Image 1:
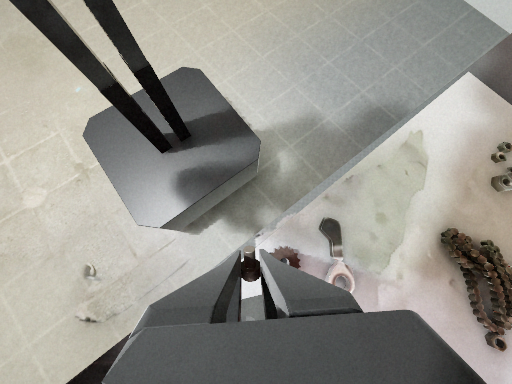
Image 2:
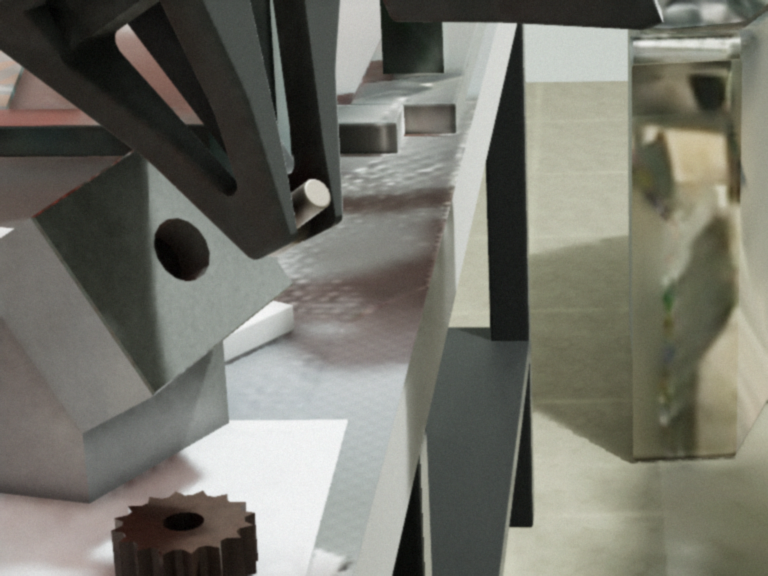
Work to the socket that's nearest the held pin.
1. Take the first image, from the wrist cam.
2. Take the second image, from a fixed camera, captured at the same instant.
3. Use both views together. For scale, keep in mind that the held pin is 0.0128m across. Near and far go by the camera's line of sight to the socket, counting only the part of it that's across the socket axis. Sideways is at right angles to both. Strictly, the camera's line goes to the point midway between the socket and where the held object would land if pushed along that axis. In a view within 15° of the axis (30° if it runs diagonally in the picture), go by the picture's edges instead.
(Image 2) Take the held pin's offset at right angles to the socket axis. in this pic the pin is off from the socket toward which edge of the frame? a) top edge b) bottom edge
b
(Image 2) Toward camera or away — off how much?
6 mm toward the camera.
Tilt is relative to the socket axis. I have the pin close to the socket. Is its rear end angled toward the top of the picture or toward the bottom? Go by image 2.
Top
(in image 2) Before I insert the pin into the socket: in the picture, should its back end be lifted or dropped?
Dropped
